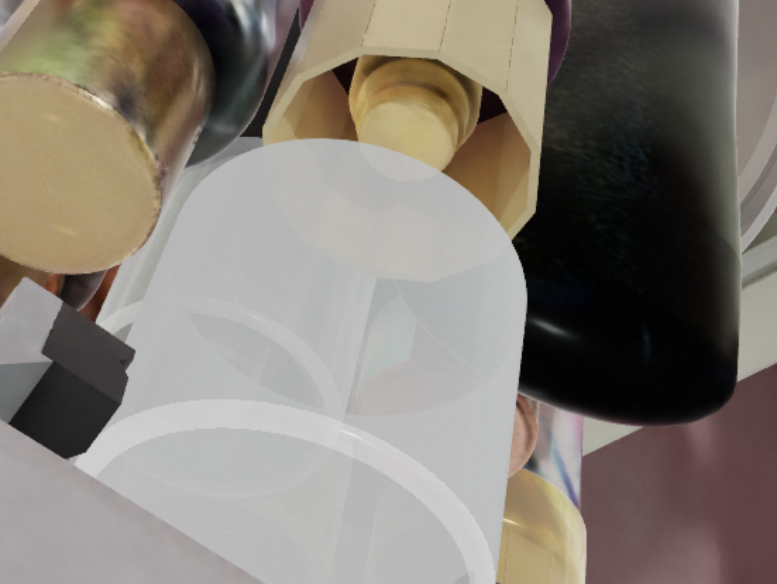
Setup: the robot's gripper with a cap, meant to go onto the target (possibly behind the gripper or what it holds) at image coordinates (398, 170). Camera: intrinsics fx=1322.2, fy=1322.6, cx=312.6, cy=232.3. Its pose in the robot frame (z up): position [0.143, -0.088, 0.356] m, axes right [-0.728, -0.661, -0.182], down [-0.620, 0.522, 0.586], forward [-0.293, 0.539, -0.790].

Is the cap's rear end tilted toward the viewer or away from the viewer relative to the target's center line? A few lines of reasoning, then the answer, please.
Leading end at (344, 287)
30 mm back along its center line: (298, 454)
If it were straight, that would be at (303, 445)
The difference has a component of 9.5 px away from the viewer
At about 5.89 px/mm, that's 9.5 / 5.89 = 1.6 mm
Its rear end leans asin(1.6 / 30) = 3° that way, so its leading end points toward the viewer
Answer: away

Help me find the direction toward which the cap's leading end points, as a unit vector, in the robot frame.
[0.02, -0.05, -1.00]

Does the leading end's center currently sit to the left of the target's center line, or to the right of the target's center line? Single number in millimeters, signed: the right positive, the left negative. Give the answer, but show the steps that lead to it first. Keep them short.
Leading end at (344, 287), target at (398, 170)
Gap along the axis ≈ 29.1 mm
Pushed straight on, it lands at (375, 169)
Its miss has a component of 22.6 px to the left
Scale that way ≈ 6.58 px/mm
Offset = 22.6 / 6.58 = 3.4 mm
Answer: -3.4

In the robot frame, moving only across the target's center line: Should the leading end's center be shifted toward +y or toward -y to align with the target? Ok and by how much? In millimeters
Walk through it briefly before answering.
Move to the right ≈ 3.4 mm, along [-0.84, -0.54, 0.00]
Move away from the viewer ≈ -0.7 mm, along [-0.54, 0.84, 0.00]
y: 3.4 × -0.54 + -0.7 × 0.84 = -2.4 mm
Answer: -y, 2.4 mm

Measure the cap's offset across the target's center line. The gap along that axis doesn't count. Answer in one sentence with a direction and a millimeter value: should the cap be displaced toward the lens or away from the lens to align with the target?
It should be displaced 0.7 mm toward the lens.

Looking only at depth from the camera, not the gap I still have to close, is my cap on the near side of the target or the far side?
It's on the far side.

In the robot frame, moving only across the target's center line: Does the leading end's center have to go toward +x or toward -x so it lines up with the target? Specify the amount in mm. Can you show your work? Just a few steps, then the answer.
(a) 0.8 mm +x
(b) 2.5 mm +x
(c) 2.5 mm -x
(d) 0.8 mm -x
Move to the right ≈ 3.4 mm, along [-0.84, -0.54, 0.00]
Move away from the viewer ≈ -0.7 mm, along [-0.54, 0.84, 0.00]
x: 3.4 × -0.84 + -0.7 × -0.54 = -2.5 mm
Answer: c

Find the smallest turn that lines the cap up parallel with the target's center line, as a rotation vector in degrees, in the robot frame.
[3, 1, 0]

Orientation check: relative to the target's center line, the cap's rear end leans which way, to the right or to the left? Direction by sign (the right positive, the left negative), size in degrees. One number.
-1

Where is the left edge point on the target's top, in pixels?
(261, 136)

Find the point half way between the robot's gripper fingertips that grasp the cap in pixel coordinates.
(270, 499)

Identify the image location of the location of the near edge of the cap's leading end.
(378, 145)

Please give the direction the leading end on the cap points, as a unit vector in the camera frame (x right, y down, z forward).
[0.20, -0.62, 0.76]

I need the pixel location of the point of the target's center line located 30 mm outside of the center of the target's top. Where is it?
(369, 293)
